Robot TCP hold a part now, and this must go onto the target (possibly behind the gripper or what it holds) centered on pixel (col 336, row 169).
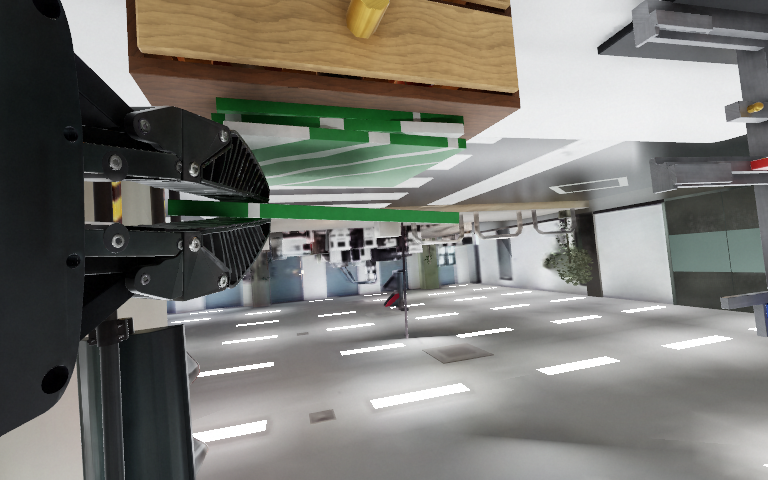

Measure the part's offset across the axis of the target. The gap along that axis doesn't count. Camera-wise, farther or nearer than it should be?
Nearer
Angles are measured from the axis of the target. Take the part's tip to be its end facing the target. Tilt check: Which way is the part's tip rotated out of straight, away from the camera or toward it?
The tip is rotated 7.5° toward the camera.
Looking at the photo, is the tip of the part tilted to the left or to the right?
To the right.
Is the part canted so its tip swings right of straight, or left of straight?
Right
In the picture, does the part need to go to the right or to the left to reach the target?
It needs to go to the right.
